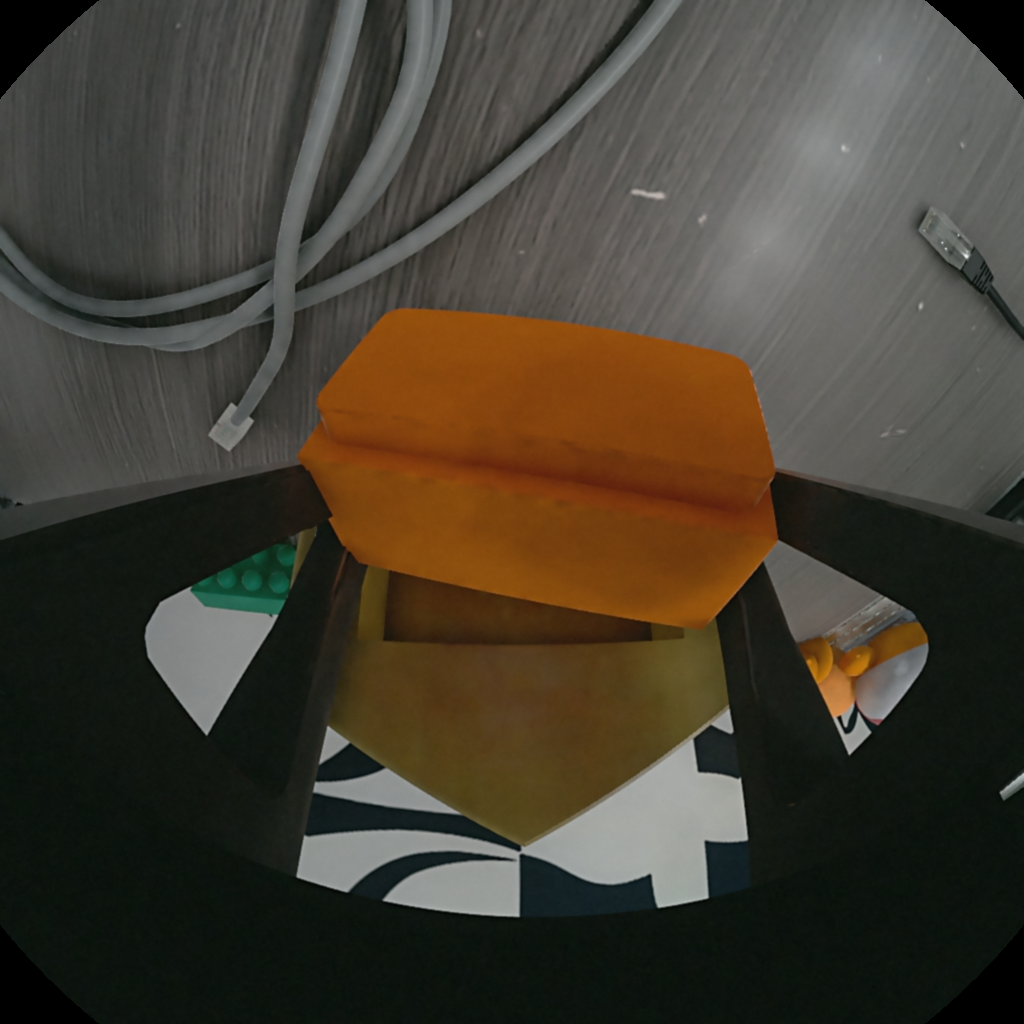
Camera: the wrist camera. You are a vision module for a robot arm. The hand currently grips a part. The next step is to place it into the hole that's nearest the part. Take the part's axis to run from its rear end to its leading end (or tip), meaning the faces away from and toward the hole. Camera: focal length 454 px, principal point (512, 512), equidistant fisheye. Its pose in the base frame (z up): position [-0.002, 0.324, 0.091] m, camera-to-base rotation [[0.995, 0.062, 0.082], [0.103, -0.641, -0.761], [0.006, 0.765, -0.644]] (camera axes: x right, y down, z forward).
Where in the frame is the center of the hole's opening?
(522, 559)

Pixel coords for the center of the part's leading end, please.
(539, 520)

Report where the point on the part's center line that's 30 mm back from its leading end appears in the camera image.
(549, 396)

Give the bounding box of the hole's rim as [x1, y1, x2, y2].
[357, 483, 684, 639]

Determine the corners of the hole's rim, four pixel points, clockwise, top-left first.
(376, 483), (663, 486), (684, 638), (357, 639)

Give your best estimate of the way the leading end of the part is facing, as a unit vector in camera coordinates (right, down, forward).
[0.00, 0.60, 0.80]

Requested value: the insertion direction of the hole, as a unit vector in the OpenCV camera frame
[-0.03, 0.45, 0.90]

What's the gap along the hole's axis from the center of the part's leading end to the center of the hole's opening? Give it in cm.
1.08 cm

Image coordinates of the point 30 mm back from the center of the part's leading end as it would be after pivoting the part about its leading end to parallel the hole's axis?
(556, 423)

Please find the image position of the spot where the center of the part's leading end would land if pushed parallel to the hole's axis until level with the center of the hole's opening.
(535, 542)

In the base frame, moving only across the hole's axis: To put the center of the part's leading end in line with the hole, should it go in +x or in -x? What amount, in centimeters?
-x, 0.26 cm

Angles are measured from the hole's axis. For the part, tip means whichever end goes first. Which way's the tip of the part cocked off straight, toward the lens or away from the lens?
Toward

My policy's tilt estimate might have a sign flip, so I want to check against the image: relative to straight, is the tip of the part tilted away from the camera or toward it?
The tip is tilted toward the camera.

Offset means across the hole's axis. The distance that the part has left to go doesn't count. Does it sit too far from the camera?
Yes.

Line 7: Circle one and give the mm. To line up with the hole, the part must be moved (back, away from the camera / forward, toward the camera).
Forward, toward the camera, 4.1 mm

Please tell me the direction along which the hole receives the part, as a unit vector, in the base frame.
[0.08, -0.97, -0.24]

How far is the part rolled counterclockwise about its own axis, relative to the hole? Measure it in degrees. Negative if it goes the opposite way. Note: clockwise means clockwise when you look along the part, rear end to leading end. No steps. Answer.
-13.0

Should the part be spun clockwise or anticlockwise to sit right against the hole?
anticlockwise

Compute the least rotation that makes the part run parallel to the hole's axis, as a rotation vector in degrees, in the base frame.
[10, 1, -1]

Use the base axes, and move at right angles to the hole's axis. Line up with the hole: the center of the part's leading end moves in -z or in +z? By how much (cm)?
+z, 0.36 cm
